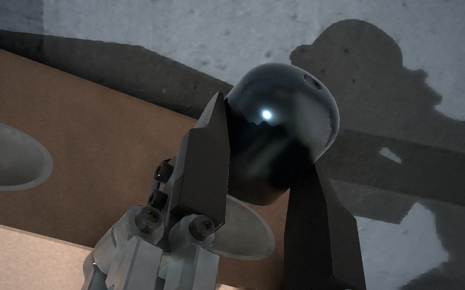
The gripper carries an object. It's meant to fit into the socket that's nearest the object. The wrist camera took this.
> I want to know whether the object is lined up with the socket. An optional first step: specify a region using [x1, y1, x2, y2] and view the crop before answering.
[120, 0, 400, 280]
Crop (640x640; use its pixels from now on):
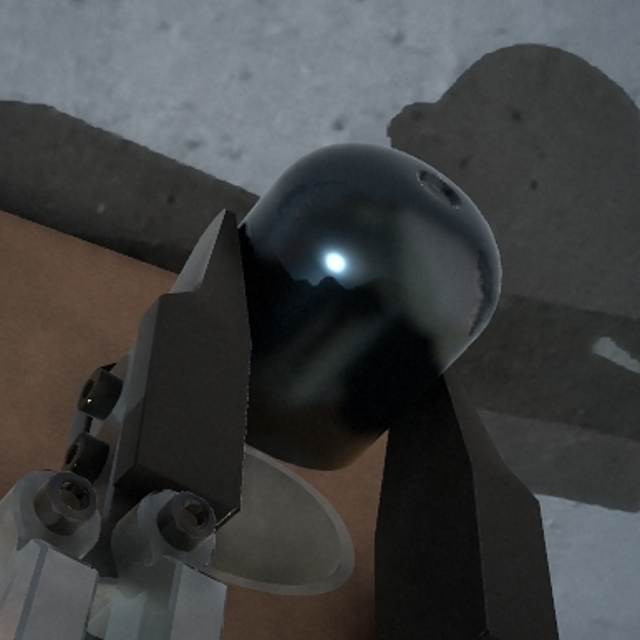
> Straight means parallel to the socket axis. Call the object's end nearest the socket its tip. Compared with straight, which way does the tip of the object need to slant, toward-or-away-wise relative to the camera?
Toward the camera
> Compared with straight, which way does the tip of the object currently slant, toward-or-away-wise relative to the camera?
Away from the camera
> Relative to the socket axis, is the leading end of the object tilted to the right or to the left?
left
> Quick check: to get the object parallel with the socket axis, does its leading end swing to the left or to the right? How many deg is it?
right, 11.1°
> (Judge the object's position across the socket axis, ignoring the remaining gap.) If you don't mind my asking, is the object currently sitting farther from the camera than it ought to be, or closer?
farther
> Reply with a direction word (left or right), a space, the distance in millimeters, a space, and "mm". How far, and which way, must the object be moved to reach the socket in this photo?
right 3.9 mm
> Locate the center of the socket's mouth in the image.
[228, 504]
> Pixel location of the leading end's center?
[265, 383]
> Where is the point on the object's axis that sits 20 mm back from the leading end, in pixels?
[343, 296]
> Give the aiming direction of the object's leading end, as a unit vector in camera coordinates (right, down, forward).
[-0.56, 0.66, 0.51]
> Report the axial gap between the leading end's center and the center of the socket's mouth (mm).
15.0 mm
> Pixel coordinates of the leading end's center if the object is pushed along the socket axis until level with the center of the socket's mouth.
[224, 458]
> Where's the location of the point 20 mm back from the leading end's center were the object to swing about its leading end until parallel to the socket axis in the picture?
[324, 276]
